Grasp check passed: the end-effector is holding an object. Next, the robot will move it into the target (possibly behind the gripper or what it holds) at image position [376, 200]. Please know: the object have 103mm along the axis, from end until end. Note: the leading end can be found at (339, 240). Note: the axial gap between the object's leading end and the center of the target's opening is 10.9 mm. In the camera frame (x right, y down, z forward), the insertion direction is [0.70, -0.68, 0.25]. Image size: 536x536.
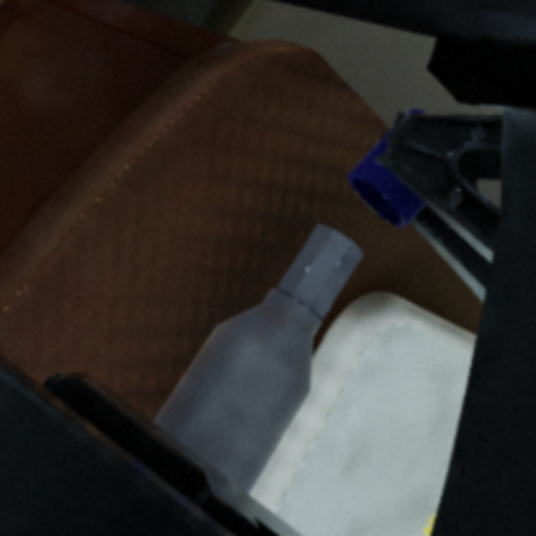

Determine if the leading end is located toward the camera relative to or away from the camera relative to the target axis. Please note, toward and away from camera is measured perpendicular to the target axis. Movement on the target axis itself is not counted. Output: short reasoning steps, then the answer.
Leading end at (339, 240), target at (376, 200)
Gap along the axis ≈ 10.9 mm
Pushed straight in, it lands at (369, 208)
Its miss has a component of 10.5 px away from the camera
Scale that way ≈ 1.01 px/mm
Offset = 10.5 / 1.01 = 10.4 mm
Answer: Away

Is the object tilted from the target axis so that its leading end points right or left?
Left

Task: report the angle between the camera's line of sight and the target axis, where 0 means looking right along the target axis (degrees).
76°

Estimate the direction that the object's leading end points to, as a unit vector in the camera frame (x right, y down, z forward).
[0.55, -0.76, 0.33]

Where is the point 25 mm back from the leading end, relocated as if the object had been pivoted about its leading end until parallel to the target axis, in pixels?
(268, 317)

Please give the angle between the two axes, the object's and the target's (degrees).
11°
